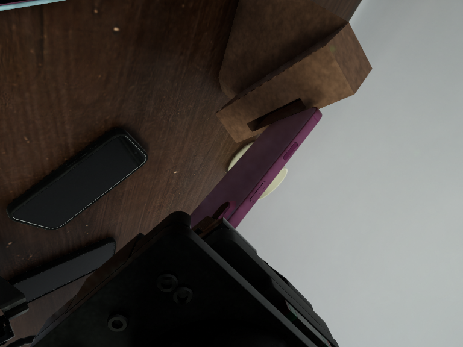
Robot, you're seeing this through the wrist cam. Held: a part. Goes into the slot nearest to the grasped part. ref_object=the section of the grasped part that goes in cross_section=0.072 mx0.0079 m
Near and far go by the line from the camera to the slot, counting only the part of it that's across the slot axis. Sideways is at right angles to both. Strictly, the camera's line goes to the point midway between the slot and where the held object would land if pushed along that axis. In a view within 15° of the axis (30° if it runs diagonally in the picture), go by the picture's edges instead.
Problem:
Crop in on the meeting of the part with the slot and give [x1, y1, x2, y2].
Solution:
[170, 40, 440, 310]
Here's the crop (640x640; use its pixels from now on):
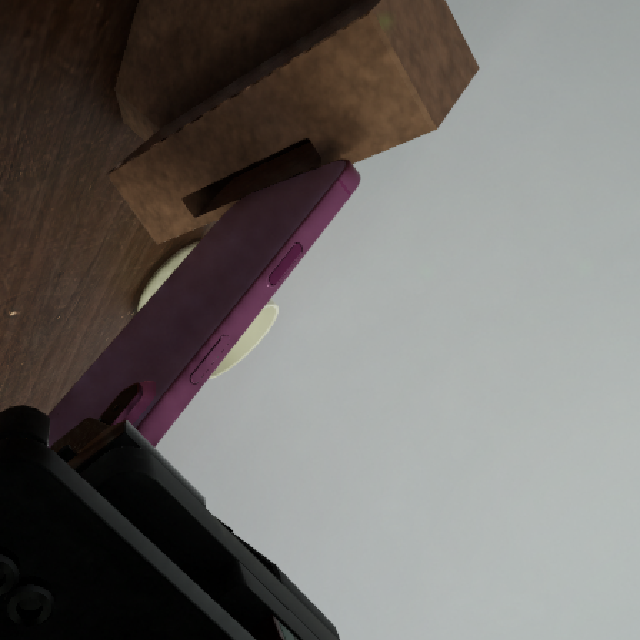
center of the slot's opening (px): (244, 182)
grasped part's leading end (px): (297, 183)
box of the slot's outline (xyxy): [180, 137, 323, 218]
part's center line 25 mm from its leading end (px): (262, 226)
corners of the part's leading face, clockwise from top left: (247, 193), (347, 154), (359, 172), (258, 206)
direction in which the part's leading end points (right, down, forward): [0.61, -0.71, 0.36]
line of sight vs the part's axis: 52°
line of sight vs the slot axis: 43°
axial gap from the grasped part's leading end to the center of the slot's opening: 6.1 mm
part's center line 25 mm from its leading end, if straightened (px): (267, 218)

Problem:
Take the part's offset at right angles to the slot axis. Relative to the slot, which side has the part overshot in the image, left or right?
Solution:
Right

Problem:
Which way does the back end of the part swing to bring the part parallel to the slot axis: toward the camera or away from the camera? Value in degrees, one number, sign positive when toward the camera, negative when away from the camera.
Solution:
12

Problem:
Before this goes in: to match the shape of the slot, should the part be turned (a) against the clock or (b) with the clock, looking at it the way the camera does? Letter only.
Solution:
b

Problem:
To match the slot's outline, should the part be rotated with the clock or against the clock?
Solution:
with

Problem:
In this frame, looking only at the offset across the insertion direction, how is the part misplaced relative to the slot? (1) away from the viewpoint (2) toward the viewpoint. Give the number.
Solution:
2

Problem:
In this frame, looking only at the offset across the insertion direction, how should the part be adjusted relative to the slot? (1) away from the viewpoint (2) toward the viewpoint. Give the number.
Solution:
1
